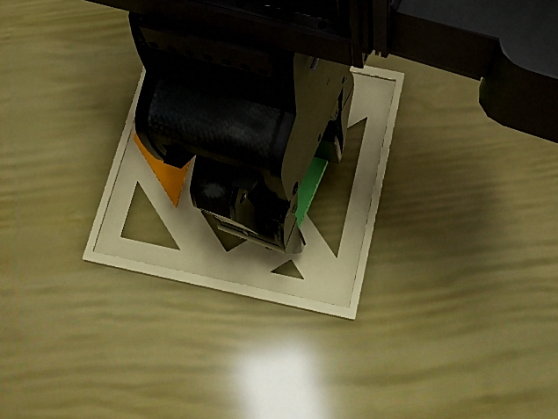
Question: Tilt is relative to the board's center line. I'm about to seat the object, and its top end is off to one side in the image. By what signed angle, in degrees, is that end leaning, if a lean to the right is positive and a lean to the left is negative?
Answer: -10°
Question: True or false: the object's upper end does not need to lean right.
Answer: false
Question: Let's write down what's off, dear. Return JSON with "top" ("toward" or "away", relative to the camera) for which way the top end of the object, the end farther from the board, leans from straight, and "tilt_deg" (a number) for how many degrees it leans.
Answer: {"top": "away", "tilt_deg": 6}
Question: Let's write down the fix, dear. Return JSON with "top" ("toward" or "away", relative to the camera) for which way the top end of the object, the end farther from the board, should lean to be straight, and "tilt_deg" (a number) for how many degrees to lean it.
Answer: {"top": "toward", "tilt_deg": 6}
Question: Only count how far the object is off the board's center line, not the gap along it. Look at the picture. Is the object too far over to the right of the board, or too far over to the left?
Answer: right
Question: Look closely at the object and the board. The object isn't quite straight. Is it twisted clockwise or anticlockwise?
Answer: clockwise
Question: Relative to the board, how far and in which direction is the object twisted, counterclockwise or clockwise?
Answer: It's twisted 9° clockwise.
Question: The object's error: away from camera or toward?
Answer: Toward the camera.
